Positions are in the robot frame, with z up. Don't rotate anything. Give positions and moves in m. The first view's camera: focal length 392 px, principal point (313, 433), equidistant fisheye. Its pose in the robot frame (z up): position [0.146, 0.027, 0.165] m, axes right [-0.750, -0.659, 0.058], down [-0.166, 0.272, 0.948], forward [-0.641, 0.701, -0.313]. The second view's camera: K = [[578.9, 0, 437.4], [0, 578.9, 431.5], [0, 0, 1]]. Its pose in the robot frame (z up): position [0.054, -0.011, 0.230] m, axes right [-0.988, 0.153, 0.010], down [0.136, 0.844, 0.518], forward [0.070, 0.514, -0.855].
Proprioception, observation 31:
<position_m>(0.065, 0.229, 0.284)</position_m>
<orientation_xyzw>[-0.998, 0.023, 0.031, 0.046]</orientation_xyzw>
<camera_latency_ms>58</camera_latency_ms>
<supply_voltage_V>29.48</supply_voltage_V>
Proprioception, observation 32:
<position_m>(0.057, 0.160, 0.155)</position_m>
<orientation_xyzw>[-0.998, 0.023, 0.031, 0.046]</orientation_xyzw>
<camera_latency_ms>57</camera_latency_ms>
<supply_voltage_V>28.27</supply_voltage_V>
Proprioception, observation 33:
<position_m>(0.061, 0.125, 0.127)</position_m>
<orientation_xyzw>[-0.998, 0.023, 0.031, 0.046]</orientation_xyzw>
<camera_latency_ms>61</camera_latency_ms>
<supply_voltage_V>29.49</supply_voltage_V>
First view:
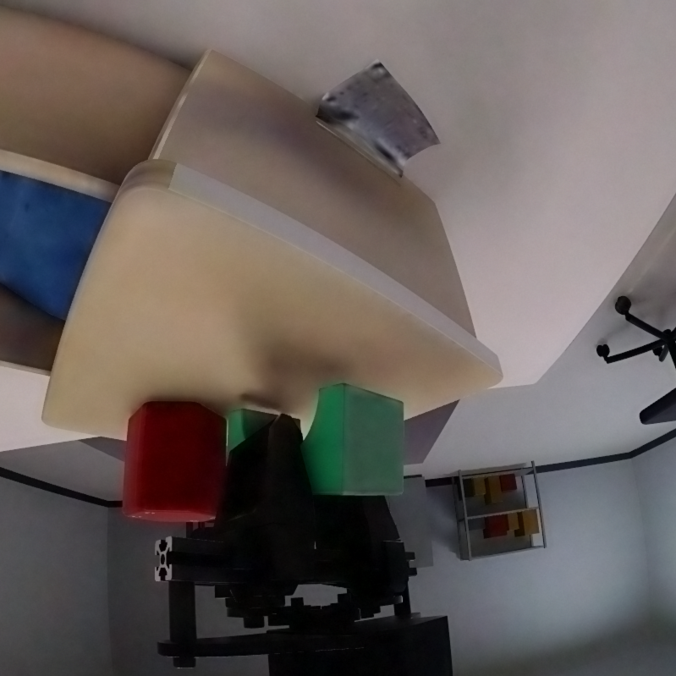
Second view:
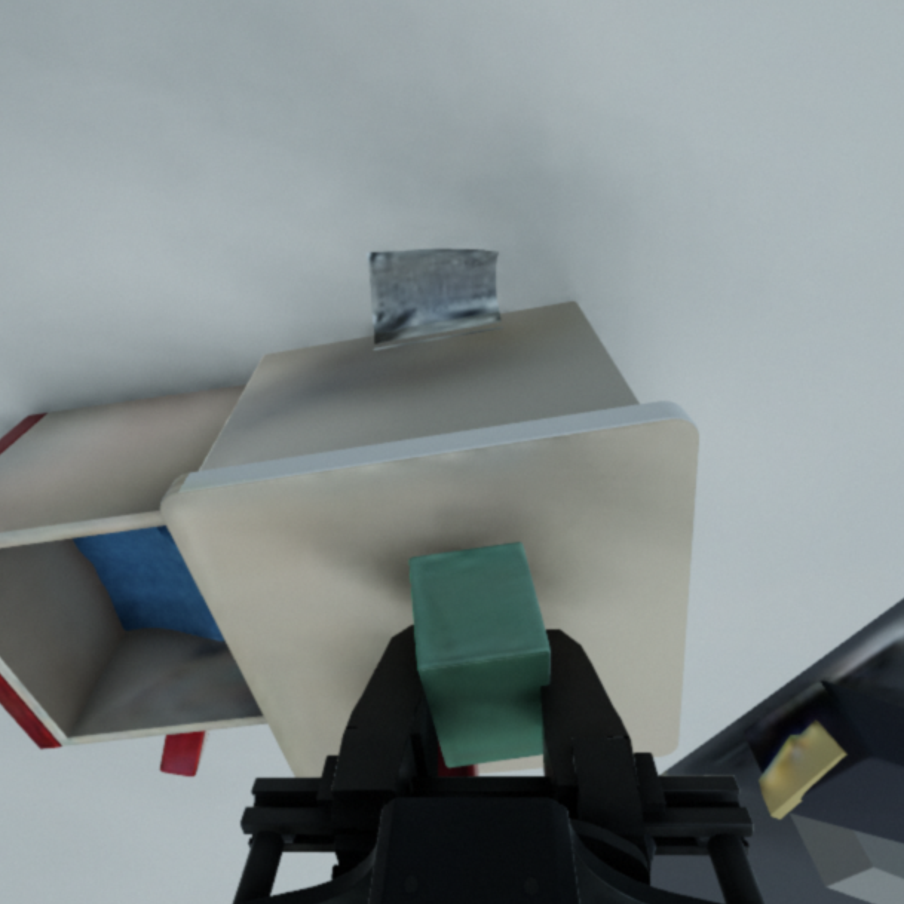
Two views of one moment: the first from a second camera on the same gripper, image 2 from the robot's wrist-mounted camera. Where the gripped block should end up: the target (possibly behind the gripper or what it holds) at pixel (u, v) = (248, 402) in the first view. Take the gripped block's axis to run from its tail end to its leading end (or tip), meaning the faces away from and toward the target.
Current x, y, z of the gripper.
(0.061, 0.125, 0.127)

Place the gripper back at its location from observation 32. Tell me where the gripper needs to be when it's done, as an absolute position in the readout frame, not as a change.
(0.057, 0.160, 0.155)

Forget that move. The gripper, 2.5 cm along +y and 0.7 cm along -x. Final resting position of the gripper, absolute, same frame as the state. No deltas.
(0.054, 0.150, 0.127)
